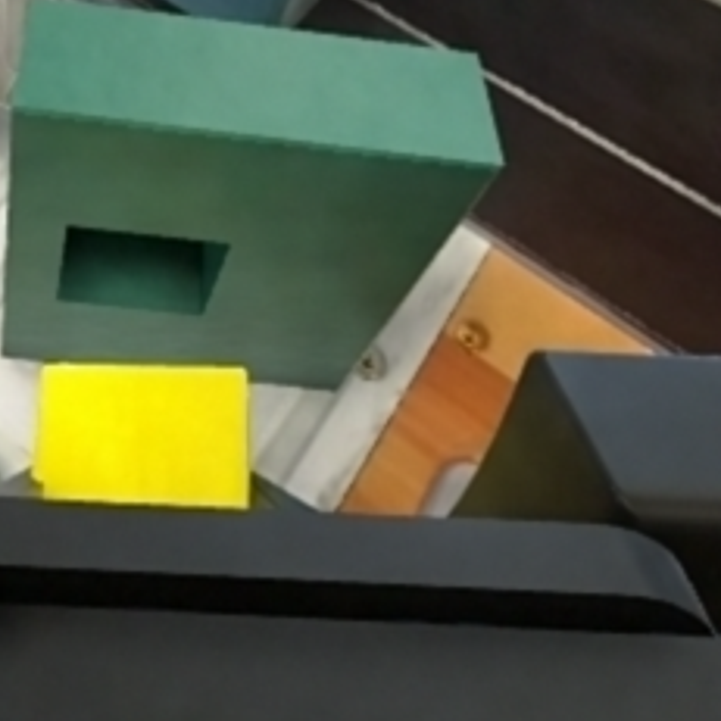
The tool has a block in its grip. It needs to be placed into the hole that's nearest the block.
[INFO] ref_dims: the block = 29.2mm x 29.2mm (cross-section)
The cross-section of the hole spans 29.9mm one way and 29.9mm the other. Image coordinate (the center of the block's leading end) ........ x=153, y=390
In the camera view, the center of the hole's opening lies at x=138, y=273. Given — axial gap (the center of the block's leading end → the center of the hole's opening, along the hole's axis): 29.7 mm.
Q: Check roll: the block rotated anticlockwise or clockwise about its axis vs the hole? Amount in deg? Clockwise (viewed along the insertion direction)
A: Anticlockwise, 13°
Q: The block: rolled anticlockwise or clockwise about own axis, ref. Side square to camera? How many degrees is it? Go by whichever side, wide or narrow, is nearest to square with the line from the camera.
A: Anticlockwise, 6°
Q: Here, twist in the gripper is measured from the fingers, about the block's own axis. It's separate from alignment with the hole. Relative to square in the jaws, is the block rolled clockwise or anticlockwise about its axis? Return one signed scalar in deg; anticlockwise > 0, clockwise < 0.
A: 7
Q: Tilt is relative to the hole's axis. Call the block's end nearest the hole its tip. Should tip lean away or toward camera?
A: away
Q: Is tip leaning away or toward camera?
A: toward
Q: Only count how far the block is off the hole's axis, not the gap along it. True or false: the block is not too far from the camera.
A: True
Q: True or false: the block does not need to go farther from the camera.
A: False
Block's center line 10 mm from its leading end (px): x=150, y=460
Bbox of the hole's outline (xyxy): [56, 225, 231, 316]
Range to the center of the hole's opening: 18.9 cm
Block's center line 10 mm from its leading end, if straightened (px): x=149, y=458
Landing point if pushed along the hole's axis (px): x=161, y=221
